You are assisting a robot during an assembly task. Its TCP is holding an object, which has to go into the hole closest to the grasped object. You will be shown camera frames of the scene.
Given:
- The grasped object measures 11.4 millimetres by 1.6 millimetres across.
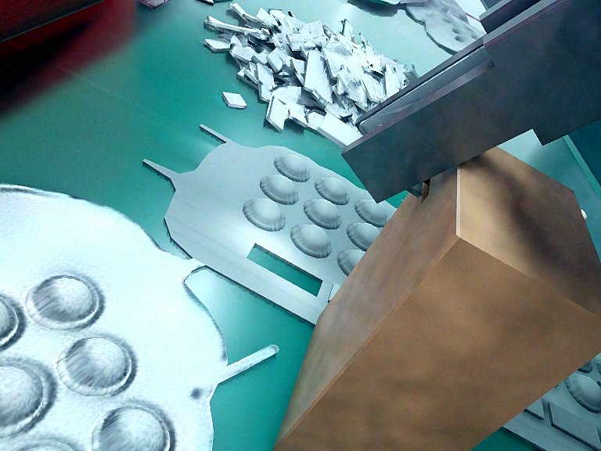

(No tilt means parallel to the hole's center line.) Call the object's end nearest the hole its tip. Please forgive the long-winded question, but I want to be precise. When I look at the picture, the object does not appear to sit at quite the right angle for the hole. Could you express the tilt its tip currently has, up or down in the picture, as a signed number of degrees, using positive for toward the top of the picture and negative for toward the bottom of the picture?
-3.8°
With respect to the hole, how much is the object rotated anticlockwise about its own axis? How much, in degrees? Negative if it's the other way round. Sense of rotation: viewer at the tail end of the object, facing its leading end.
1.1
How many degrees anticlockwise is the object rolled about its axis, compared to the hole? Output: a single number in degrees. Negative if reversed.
1.1
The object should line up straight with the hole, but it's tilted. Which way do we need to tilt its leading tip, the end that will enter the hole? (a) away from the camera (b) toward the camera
b
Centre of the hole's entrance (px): [426, 187]
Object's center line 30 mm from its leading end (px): [328, 125]
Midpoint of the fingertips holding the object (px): [369, 157]
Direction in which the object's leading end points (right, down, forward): [0.84, 0.54, 0.09]
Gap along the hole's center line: 1.3 mm
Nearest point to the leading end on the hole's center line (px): [421, 185]
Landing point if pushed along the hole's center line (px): [425, 189]
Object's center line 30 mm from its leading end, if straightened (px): [324, 131]
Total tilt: 4.6°
